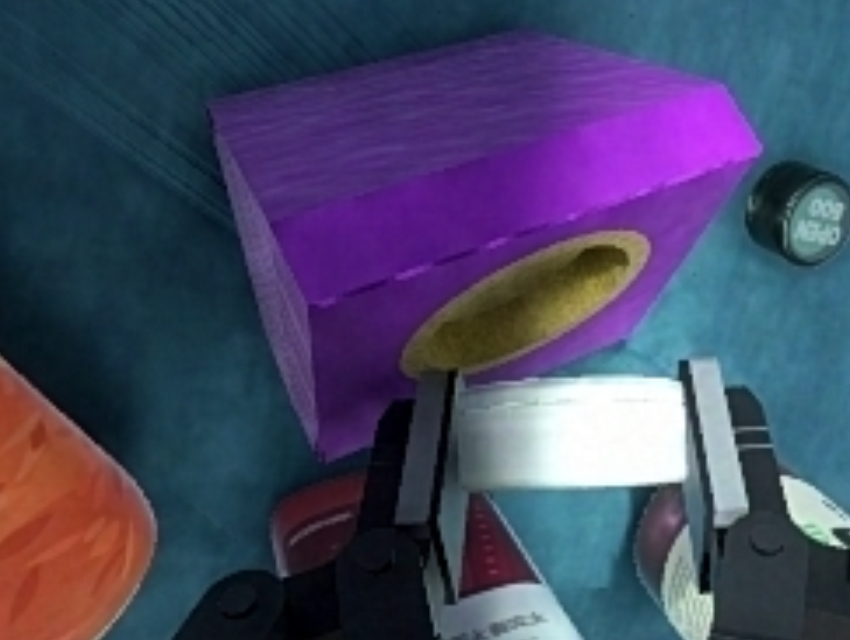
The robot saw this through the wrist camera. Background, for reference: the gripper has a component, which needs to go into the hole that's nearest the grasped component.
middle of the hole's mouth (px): (528, 310)
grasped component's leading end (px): (570, 389)
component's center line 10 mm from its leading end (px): (572, 444)
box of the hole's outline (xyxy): [423, 245, 628, 368]
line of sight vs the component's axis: 85°
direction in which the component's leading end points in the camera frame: [-0.05, -0.99, 0.11]
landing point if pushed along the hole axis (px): (528, 310)
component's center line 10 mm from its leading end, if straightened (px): (596, 437)
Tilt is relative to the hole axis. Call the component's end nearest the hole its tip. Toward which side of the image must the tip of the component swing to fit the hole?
Left
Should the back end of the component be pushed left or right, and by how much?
Right, 26°
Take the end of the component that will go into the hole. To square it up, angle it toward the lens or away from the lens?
Away from the lens
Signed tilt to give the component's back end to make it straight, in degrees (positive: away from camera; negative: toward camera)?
-6°
